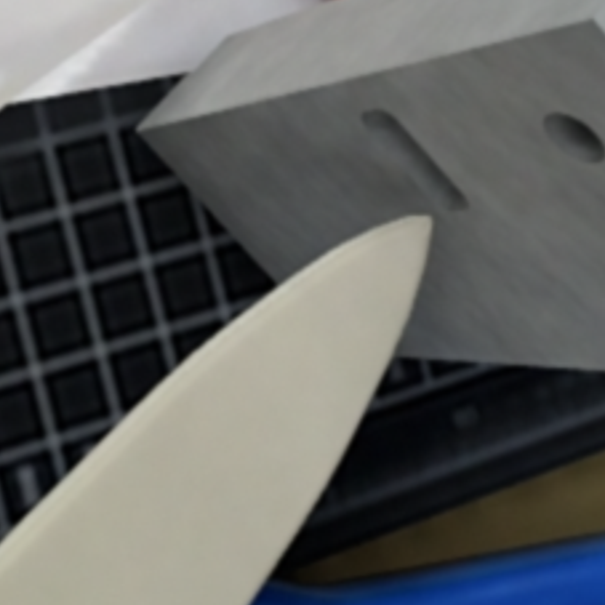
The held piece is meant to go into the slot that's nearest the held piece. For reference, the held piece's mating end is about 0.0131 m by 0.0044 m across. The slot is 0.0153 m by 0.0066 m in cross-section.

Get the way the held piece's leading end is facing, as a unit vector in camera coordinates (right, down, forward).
[0.65, -0.69, 0.31]
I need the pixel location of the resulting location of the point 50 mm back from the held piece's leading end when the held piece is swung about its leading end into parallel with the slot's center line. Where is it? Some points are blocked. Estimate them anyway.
(132, 562)
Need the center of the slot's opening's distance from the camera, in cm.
18.1 cm
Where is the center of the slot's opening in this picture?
(414, 160)
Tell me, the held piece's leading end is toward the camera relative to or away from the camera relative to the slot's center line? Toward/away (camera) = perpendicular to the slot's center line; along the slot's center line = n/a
Away
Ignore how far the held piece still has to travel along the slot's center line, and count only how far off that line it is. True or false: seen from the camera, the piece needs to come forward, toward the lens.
True
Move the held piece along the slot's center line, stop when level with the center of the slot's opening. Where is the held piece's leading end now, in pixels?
(440, 198)
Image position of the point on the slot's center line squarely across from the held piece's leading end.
(399, 179)
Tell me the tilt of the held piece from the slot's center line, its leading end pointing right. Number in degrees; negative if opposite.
-1
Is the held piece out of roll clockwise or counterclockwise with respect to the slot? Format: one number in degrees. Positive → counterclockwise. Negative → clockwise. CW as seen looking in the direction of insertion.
+2
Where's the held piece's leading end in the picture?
(424, 217)
